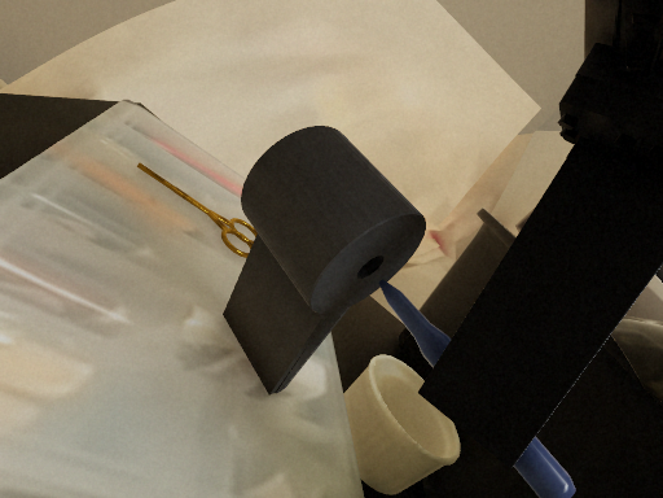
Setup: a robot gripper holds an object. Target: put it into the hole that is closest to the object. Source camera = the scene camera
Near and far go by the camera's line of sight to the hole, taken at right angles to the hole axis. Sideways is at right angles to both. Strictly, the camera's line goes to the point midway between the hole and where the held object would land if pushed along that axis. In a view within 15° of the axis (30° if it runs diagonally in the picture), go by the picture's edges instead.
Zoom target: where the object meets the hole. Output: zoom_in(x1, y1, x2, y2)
zoom_in(340, 230, 490, 380)
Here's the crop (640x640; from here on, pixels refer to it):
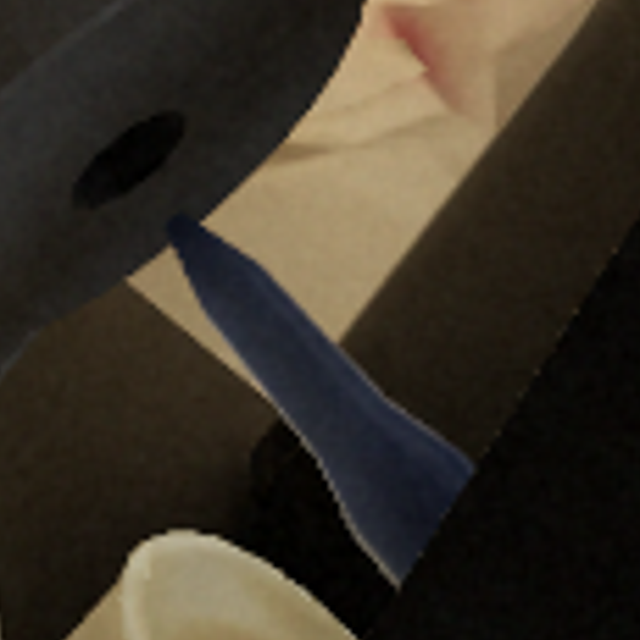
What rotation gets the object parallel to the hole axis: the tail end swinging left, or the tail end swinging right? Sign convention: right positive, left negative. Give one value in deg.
0
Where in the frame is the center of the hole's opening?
[129, 161]
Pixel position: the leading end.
[173, 220]
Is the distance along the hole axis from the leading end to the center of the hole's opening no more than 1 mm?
No
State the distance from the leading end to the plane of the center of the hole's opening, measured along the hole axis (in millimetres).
6
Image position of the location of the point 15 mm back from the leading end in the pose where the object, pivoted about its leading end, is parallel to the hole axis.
[295, 364]
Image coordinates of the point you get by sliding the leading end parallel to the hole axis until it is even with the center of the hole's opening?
[130, 168]
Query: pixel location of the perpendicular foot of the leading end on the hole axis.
[172, 212]
